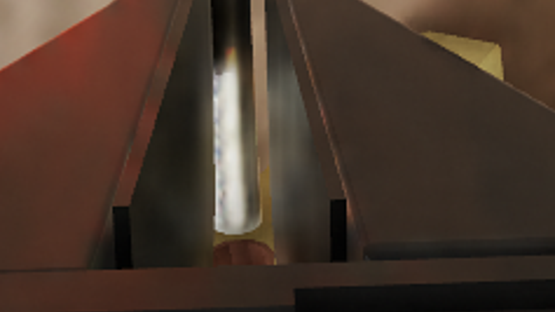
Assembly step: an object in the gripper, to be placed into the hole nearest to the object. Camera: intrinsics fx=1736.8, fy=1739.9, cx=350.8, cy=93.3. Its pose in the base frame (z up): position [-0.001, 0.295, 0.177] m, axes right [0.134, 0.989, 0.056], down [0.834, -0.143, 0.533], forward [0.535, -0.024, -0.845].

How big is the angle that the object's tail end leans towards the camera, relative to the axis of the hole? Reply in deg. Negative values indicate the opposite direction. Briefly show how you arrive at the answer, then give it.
Leading end at (234, 219)
20 mm back along its center line: (228, 49)
If it were straight, that would be at (200, 57)
The difference has a component of 3.8 px further from the camera
At about 5.12 px/mm, that's 3.8 / 5.12 = 0.7 mm
Its tail end leans asin(0.7 / 20) = 2° that way, so its leading end points nearer to the camera
Answer: -2

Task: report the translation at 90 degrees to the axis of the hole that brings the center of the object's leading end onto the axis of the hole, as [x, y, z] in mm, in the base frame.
[0.0, 0.0, 5.1]

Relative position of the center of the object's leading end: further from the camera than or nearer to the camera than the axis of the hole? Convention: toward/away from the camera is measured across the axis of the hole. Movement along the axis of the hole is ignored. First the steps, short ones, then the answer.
Leading end at (234, 219), hole at (237, 260)
Gap along the axis ≈ 1.4 mm
Pushed straight in, it lands at (237, 230)
Its miss has a component of 29.5 px further from the camera
Scale that way ≈ 5.77 px/mm
Offset = 29.5 / 5.77 = 5.1 mm
Answer: further

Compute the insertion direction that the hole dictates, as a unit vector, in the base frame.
[1.00, 0.00, 0.00]

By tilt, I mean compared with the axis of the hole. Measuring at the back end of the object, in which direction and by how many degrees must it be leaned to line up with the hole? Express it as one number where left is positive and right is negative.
+8°

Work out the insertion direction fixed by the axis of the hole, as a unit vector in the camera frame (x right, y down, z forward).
[0.13, 0.83, 0.53]

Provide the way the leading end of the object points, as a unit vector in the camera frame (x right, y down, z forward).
[0.00, 0.87, 0.49]

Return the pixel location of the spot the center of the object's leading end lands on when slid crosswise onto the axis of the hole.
(235, 249)

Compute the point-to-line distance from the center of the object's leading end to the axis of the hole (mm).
5.1
